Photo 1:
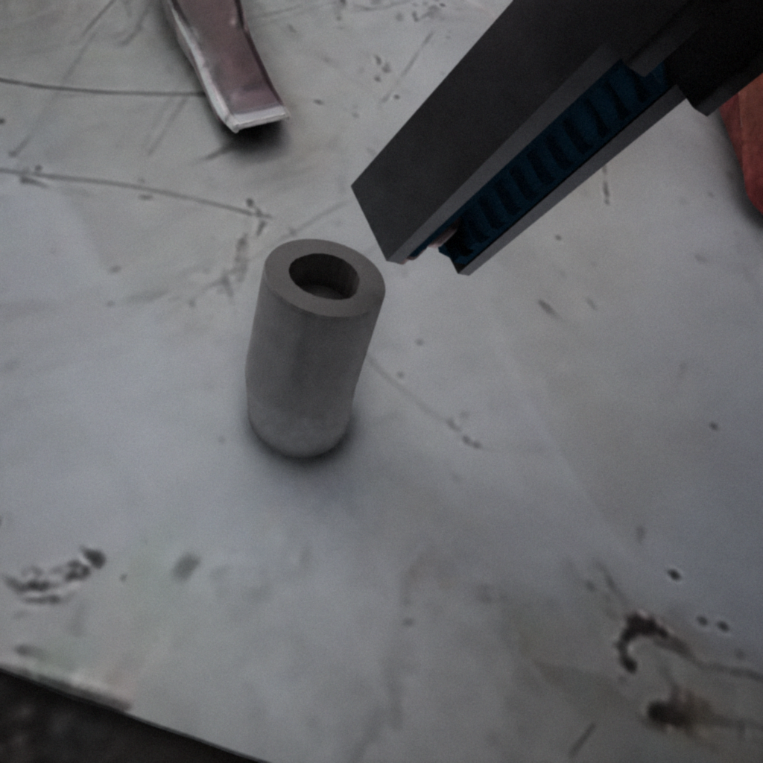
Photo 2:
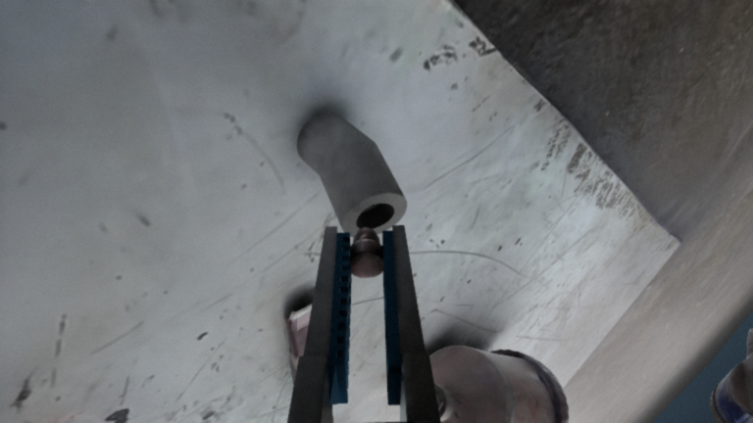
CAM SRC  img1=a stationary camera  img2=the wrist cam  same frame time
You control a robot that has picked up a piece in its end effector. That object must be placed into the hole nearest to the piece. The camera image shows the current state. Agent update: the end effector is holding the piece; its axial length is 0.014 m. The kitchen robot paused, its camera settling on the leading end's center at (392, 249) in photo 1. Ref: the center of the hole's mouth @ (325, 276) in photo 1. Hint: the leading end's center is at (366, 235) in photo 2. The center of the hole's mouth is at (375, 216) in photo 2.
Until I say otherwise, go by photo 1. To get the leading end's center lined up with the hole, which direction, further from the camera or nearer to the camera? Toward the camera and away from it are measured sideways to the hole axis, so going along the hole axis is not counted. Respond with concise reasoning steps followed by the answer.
Photo 1: leading end at (392, 249), hole at (325, 276)
Photo 2: leading end at (366, 235), hole at (375, 216)
Let g be the gap along the axis, d the offset away from photo 1's camera, and s the offset to the right in photo 1
s ≈ 11.0 mm
In photo 1 it looks 8.0 mm out along the axis: 0.8 g + 0.6 d - 0.02 s = 8.0
In photo 2 it looks -5.3 mm across the axis (right is positive): -0.83 d - 0.56 s = -5.3
Solving: g = 11.1 mm, d = -1.0 mm
=> further
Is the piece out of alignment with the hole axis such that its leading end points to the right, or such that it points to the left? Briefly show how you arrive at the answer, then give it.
Leading end at (392, 249)
10 mm back along its center line: (427, 216)
If it were straight, that would be at (405, 205)
The difference has a component of 24.1 px to the right
At about 5.49 px/mm, that's 24.1 / 5.49 = 4.4 mm
Its back end leans asin(4.4 / 10) = 26° that way, so its leading end points to the left
=> left
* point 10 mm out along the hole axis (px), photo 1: (336, 235)
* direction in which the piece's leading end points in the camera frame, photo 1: [-0.64, 0.52, 0.56]
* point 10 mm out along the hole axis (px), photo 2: (386, 239)
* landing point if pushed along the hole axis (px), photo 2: (354, 209)
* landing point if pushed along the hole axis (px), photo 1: (378, 294)
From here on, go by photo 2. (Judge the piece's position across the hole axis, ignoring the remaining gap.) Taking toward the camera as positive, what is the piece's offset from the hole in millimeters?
9.6 mm
